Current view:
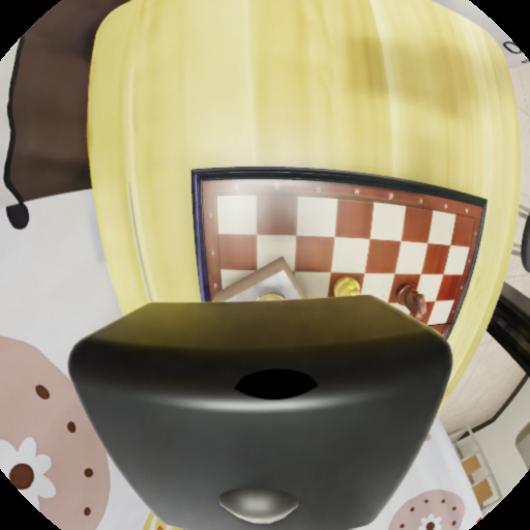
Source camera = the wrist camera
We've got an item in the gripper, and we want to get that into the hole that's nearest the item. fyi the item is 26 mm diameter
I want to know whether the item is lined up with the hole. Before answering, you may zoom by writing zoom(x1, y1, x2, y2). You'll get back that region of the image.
zoom(220, 240, 330, 350)
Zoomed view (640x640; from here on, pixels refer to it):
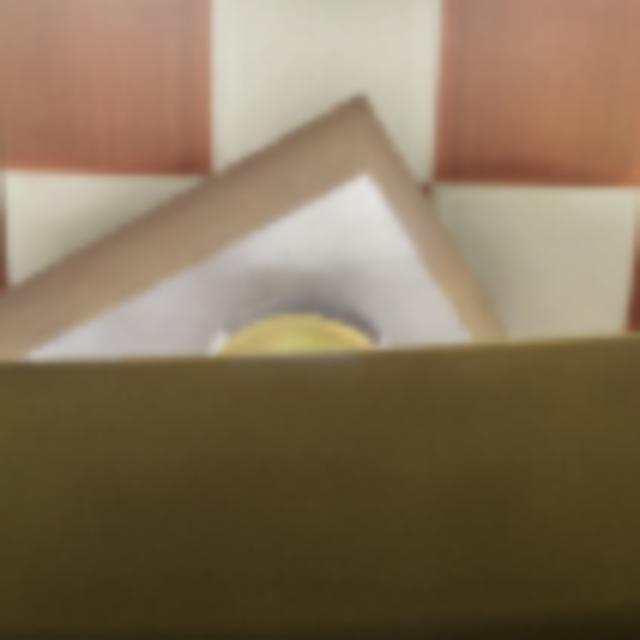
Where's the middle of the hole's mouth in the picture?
(300,376)
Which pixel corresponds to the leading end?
(298,382)
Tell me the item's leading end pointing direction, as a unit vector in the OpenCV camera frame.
[0.04, -0.54, 0.84]
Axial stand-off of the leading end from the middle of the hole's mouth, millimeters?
11.5 mm
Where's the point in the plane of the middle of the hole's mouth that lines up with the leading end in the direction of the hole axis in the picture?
(300,340)
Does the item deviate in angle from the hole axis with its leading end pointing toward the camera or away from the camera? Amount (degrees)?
11.6 degrees toward
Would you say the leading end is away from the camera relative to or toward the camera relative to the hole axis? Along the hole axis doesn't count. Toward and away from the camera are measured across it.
toward
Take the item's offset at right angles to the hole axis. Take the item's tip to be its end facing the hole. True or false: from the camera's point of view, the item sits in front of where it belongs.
True
